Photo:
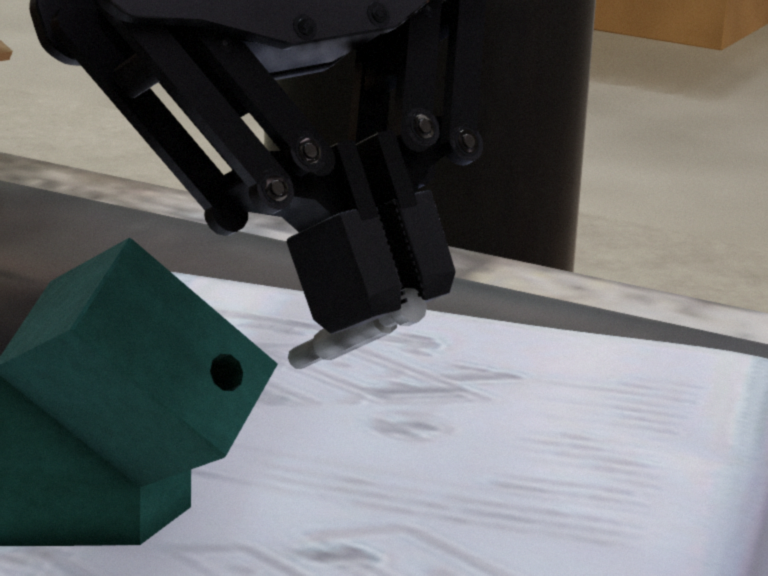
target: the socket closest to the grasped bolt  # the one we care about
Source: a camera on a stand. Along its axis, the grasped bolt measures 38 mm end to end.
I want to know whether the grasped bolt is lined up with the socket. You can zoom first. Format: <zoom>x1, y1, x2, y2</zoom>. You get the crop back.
<zoom>90, 240, 380, 530</zoom>
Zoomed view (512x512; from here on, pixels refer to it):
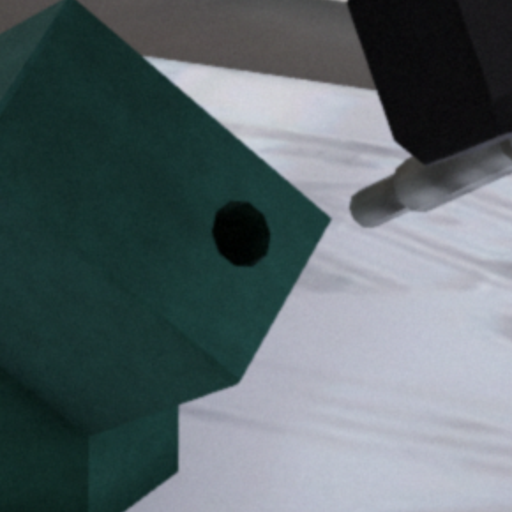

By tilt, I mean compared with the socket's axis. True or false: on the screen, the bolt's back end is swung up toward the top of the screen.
True

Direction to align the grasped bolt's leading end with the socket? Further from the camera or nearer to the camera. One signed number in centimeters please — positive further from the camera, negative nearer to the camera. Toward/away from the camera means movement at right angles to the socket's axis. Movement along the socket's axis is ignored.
-0.43

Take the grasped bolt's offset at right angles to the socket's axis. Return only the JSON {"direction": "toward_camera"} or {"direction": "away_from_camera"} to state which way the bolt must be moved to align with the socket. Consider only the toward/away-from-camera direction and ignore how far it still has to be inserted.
{"direction": "toward_camera"}

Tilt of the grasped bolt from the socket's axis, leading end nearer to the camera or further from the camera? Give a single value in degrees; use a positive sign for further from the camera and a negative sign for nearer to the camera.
1

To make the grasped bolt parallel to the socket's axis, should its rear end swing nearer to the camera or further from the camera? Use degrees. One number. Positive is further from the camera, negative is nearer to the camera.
1

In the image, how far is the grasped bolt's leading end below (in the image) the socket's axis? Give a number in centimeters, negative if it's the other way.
0.27

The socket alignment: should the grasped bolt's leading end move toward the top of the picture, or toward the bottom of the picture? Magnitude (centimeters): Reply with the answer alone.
0.27 cm up
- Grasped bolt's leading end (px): [366, 209]
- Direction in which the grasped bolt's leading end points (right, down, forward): [-0.57, 0.28, 0.78]
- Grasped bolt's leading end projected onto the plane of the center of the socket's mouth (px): [279, 244]
